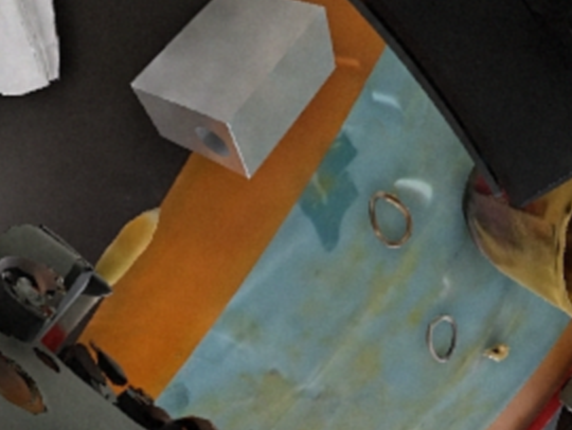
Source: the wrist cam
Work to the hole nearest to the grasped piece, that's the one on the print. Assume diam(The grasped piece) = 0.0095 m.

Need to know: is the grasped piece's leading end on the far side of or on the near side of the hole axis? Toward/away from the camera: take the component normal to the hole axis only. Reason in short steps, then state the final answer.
Leading end at (159,207), hole at (212,142)
Gap along the axis ≈ 26.4 mm
Pushed straight in, it lands at (208,148)
Its miss has a component of 7.8 px to the far side
Scale that way ≈ 1.09 px/mm
Offset = 7.8 / 1.09 = 7.2 mm
Answer: Far side

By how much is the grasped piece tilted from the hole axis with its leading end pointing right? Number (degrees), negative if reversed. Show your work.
Leading end at (159,207)
50 mm back along its center line: (59,329)
If it were straight, that would be at (57,327)
The difference has a component of 2.5 px right
At about 3.2 px/mm, that's 2.5 / 3.2 = 0.8 mm
Its back end leans asin(0.8 / 50) = 1° that way, so its leading end points left
Answer: -1
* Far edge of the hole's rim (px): (208,147)
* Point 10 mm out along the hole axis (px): (193,164)
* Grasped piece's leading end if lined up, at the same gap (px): (161,203)
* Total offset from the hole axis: 7.1 mm
